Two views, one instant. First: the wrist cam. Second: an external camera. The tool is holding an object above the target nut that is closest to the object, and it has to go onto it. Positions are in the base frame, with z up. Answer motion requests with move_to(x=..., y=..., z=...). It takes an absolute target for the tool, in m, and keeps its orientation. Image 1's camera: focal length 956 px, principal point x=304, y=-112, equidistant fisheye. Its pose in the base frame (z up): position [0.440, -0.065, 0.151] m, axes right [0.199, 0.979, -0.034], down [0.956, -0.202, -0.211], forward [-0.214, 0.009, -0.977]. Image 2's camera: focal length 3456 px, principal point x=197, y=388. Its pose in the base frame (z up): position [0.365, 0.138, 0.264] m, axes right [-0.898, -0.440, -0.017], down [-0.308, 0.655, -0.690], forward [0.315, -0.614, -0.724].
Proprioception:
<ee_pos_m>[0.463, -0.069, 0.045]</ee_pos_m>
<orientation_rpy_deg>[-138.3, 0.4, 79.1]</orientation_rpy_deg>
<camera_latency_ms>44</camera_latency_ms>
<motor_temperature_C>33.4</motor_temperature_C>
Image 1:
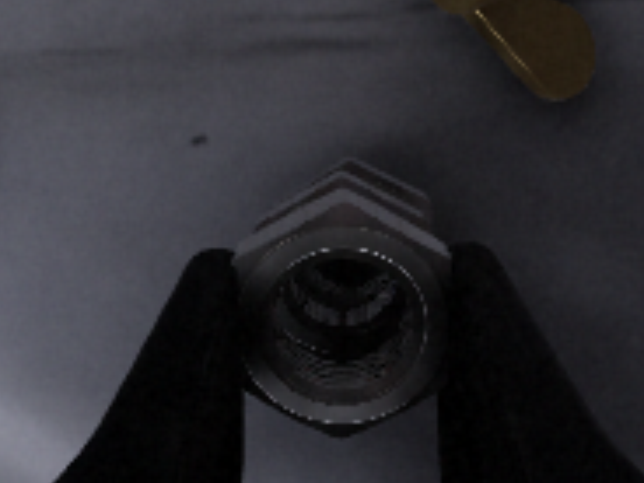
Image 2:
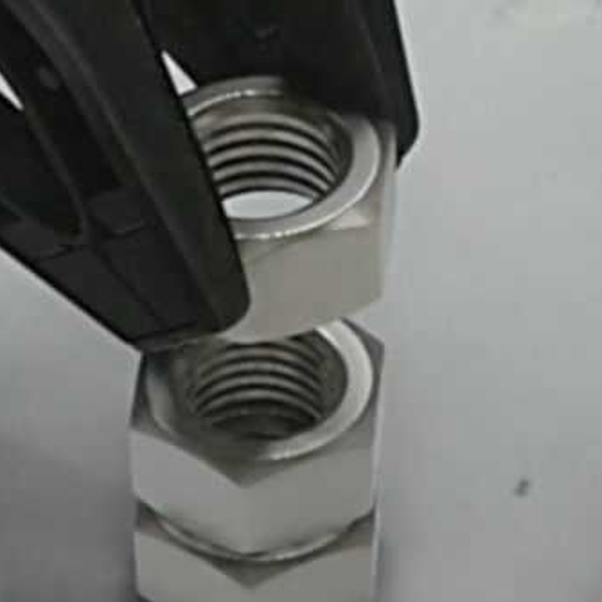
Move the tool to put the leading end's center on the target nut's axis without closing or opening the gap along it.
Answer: move_to(x=0.463, y=-0.069, z=0.045)
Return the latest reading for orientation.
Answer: [-138.3, 0.4, 79.1]
